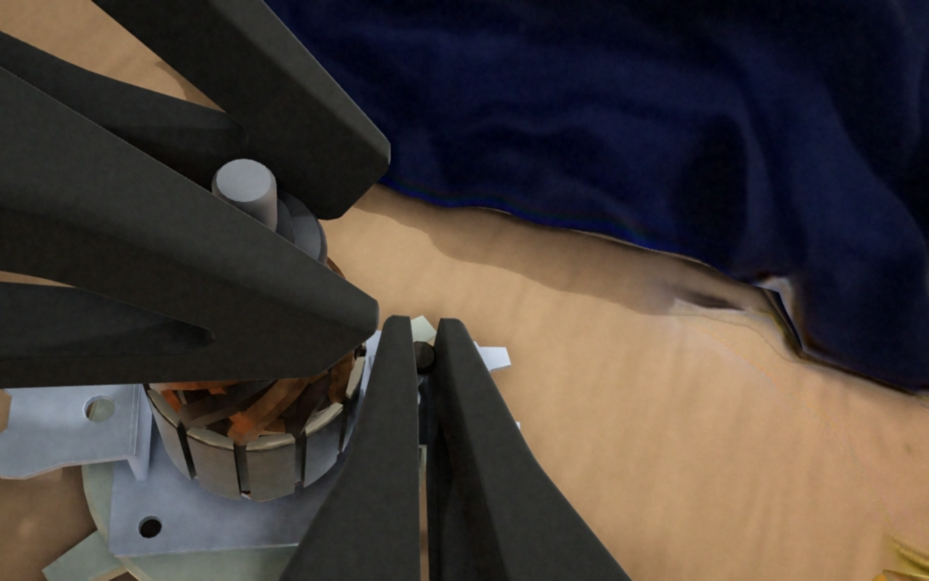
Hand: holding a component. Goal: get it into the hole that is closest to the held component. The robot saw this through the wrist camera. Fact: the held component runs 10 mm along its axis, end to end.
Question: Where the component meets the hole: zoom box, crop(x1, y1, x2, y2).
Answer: crop(360, 340, 470, 450)
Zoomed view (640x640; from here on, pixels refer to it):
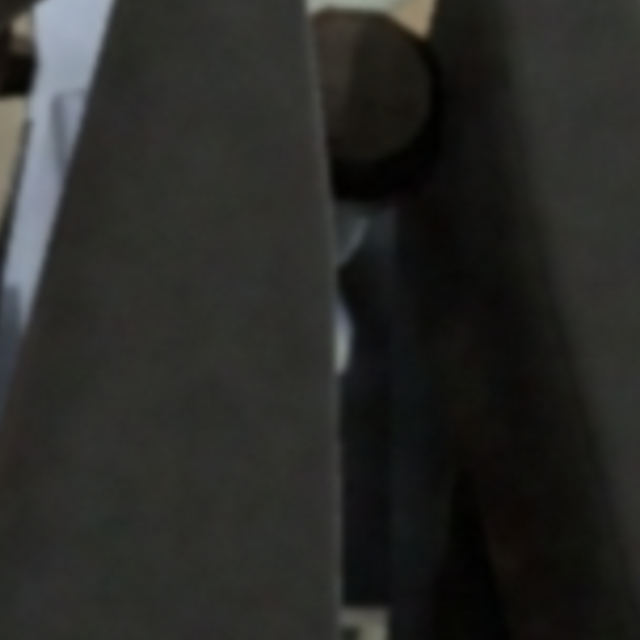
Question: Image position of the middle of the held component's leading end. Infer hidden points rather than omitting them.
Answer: [307, 232]
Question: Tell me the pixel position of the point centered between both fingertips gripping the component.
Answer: [345, 5]
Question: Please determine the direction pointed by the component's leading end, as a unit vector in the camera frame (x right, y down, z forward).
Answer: [-0.17, 0.46, 0.87]
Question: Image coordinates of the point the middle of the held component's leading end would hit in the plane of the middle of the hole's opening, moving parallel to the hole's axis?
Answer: [305, 240]
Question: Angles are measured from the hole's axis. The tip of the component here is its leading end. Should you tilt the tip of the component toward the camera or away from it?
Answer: toward
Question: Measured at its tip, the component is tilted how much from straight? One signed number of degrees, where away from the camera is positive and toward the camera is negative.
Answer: +2°
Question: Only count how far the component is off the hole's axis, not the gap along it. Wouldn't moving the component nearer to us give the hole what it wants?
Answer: Yes
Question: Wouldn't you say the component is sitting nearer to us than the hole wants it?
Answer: No
